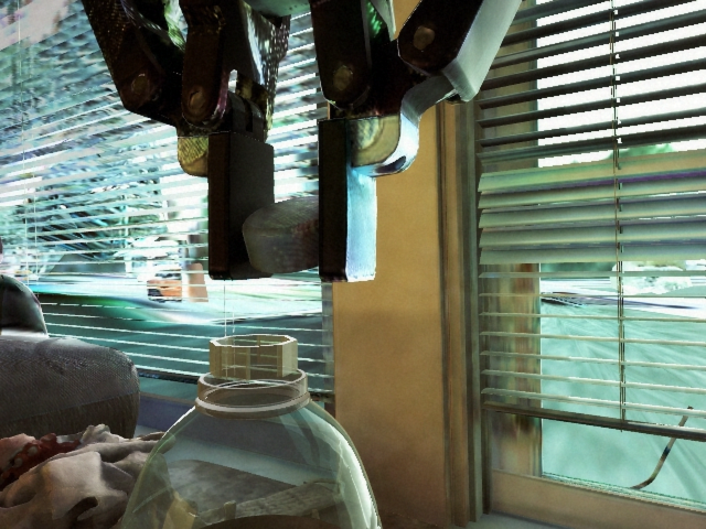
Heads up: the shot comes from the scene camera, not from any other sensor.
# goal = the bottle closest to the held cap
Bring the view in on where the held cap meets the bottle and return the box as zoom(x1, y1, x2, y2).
zoom(130, 120, 420, 410)
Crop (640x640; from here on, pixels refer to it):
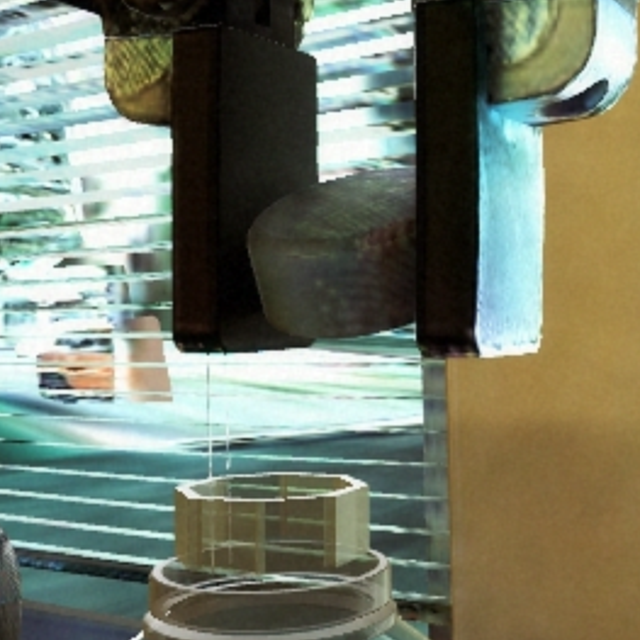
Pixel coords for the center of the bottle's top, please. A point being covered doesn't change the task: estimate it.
[272, 485]
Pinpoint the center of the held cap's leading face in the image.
[376, 287]
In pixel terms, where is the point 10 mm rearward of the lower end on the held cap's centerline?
[357, 209]
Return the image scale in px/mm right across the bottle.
9.0
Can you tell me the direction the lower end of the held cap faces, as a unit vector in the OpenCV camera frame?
[0.18, 0.89, 0.42]
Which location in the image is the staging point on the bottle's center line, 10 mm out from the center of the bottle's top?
[271, 396]
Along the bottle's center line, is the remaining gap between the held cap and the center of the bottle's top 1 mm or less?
No
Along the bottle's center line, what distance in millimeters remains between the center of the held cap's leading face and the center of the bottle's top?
23 mm
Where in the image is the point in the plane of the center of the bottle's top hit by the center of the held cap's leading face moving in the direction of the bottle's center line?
[376, 475]
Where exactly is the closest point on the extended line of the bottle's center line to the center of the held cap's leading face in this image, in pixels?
[271, 285]
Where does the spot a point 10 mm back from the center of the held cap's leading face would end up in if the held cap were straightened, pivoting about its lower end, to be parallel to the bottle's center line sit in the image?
[375, 203]
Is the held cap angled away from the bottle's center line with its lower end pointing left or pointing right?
Right
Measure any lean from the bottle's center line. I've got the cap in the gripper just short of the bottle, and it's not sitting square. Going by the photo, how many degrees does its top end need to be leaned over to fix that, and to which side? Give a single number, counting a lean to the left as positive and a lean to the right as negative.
-14°
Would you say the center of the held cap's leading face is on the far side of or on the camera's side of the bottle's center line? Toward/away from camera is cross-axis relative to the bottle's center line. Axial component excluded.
Far side
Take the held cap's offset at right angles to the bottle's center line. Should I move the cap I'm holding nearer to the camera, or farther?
I should move it nearer.
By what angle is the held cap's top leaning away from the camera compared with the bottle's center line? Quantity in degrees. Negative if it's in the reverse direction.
-24
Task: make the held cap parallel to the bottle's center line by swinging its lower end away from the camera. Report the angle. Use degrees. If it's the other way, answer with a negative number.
-24
